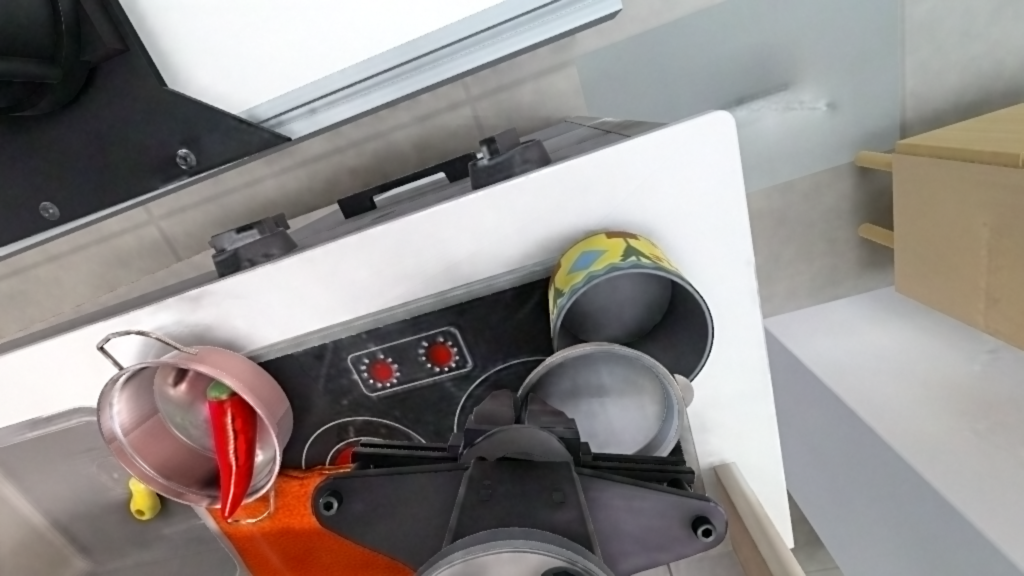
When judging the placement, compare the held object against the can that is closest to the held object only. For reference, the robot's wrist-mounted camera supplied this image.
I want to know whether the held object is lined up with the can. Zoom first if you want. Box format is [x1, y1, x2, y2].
[380, 166, 790, 576]
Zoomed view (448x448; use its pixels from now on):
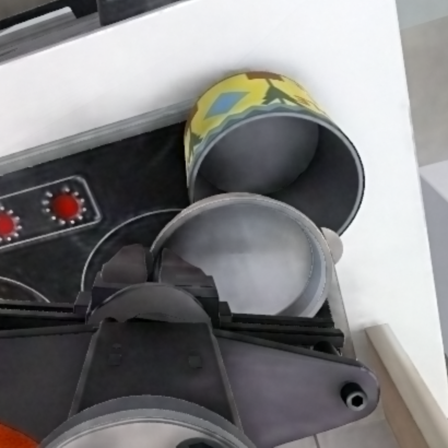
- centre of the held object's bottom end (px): (234, 261)
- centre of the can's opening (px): (275, 192)
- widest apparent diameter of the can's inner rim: 167 px
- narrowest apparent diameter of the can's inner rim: 140 px
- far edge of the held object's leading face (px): (253, 320)
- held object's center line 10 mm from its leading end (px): (238, 279)
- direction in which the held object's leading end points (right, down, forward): [0.04, -0.37, 0.93]
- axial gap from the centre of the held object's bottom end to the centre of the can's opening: 8.6 mm
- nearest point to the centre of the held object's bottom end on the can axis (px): (280, 204)
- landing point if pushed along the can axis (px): (231, 247)
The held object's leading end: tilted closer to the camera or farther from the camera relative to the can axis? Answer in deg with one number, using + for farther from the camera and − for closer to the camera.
0
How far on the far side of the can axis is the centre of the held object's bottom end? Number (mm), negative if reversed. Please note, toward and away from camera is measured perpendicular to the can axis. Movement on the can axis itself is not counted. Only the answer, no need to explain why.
18.6
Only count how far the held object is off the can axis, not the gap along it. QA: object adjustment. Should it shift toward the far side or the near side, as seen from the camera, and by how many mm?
Near side, 18.6 mm
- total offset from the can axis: 28.1 mm
